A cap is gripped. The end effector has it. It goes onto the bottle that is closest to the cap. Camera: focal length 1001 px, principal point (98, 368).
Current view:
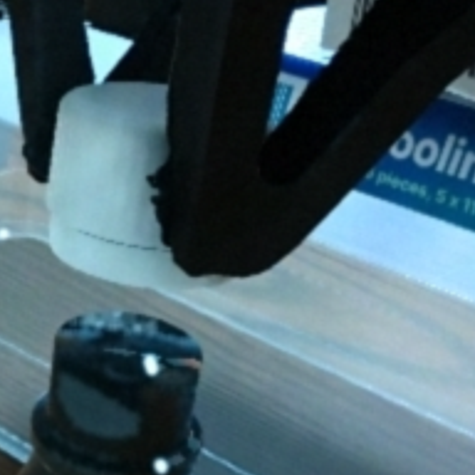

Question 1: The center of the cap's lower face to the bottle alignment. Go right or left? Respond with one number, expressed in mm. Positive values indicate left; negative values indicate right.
0.9
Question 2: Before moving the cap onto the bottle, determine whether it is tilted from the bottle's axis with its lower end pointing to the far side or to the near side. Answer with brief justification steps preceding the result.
Lower end at (148, 251)
10 mm back along its center line: (157, 184)
If it were straight, that would be at (157, 186)
The difference has a component of 1.6 px to the far side
At about 2.49 px/mm, that's 1.6 / 2.49 = 0.6 mm
Its rear end leans asin(0.6 / 10) = 3° that way, so its lower end points to the near side
Answer: near side
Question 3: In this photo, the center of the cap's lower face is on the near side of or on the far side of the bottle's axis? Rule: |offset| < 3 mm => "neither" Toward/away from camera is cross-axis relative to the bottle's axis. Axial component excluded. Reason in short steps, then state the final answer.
Lower end at (148, 251), bottle at (128, 346)
Gap along the axis ≈ 19.6 mm
Pushed straight on, it lands at (131, 367)
Its miss has a component of 20.0 px to the near side
Scale that way ≈ 3.16 px/mm
Offset = 20.0 / 3.16 = 6.3 mm
Answer: near side
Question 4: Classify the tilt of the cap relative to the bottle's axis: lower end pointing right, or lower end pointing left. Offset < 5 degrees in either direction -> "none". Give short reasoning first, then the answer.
Lower end at (148, 251)
10 mm back along its center line: (157, 184)
If it were straight, that would be at (157, 186)
The difference has a component of 0.8 px left
At about 7.14 px/mm, that's 0.8 / 7.14 = 0.1 mm
Its rear end leans asin(0.1 / 10) = 1° that way, so its lower end points right
Answer: none
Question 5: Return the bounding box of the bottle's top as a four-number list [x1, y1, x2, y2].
[53, 310, 202, 386]
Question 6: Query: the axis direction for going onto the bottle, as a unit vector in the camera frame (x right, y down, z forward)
[-0.11, 0.85, 0.51]
